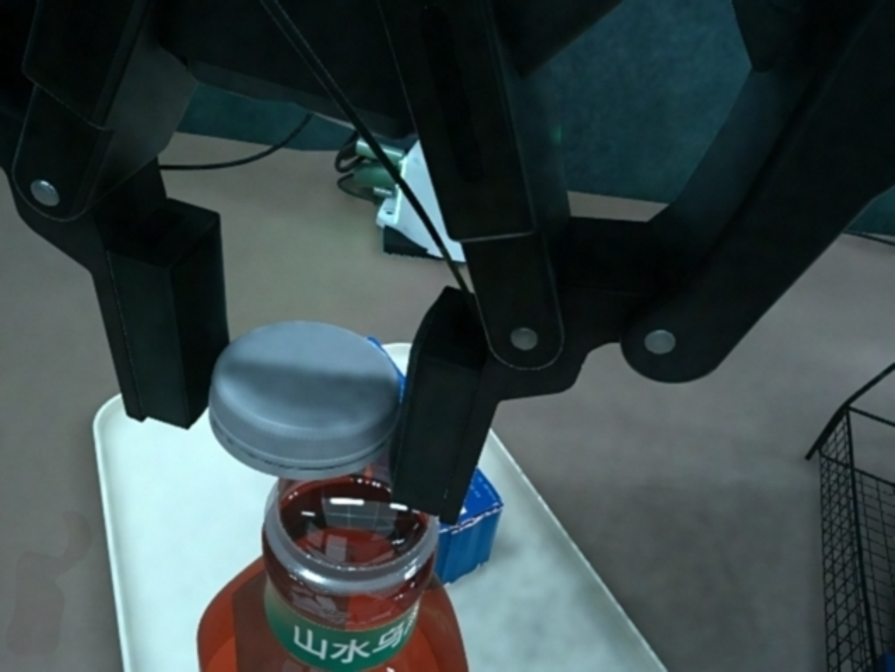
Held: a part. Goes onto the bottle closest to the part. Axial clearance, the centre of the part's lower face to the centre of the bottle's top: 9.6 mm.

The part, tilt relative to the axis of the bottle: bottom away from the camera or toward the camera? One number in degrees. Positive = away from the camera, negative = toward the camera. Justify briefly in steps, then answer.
If it were straight, the part would be seen about 46° from end-on
It's seen about 48° from end-on
Its tail end leans 48 - 46 = 2° away from the camera, so its bottom points toward the camera
So: -2

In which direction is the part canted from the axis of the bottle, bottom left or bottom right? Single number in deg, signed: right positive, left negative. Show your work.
Bottom at (305, 411)
10 mm back along its center line: (310, 376)
If it were straight, that would be at (307, 377)
The difference has a component of 2.5 px right
At about 4.83 px/mm, that's 2.5 / 4.83 = 0.5 mm
Its tail end leans asin(0.5 / 10) = 3° that way, so its bottom points left
So: -3

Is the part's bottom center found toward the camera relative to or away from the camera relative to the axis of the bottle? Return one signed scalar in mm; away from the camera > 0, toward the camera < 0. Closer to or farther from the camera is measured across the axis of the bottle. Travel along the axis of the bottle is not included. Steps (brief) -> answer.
Bottom at (305, 411), bottle at (359, 471)
Gap along the axis ≈ 9.6 mm
Pushed straight on, it lands at (303, 442)
Its miss has a component of 25.8 px away from the camera
Scale that way ≈ 3.36 px/mm
Offset = 25.8 / 3.36 = 7.7 mm
So: 7.7

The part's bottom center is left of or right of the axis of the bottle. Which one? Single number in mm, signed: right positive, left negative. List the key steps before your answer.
Bottom at (305, 411), bottle at (359, 471)
Gap along the axis ≈ 9.6 mm
Pushed straight on, it lands at (303, 442)
Its miss has a component of 58.2 px left
Scale that way ≈ 4.49 px/mm
Offset = 58.2 / 4.49 = 13.0 mm
So: -13.0

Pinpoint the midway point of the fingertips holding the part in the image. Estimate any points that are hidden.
(303, 443)

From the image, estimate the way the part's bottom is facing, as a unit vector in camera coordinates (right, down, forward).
[-0.22, 0.81, 0.54]
